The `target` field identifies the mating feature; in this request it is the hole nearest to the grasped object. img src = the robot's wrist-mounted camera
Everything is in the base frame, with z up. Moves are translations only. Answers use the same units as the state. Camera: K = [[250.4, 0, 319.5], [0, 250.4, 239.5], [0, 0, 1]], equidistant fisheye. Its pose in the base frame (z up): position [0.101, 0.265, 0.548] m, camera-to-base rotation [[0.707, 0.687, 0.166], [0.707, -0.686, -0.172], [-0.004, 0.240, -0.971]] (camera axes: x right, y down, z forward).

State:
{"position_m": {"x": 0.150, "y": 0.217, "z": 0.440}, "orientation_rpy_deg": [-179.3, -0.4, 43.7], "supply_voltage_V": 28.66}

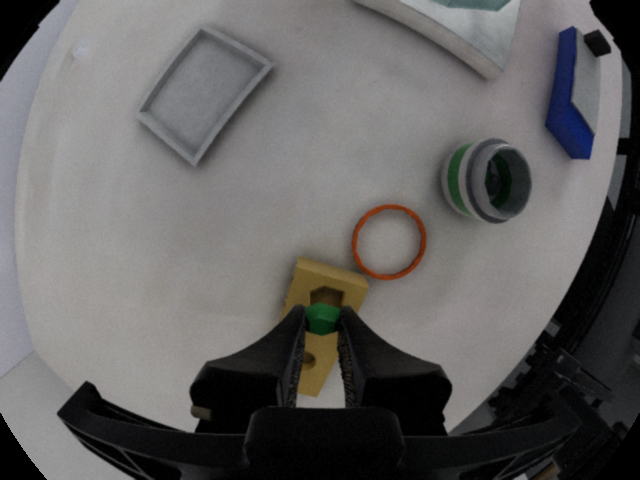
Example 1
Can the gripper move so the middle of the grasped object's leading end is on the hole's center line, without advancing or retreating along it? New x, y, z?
{"x": 0.156, "y": 0.215, "z": 0.440}

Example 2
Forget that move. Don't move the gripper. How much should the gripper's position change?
{"x": 0.000, "y": 0.000, "z": 0.000}
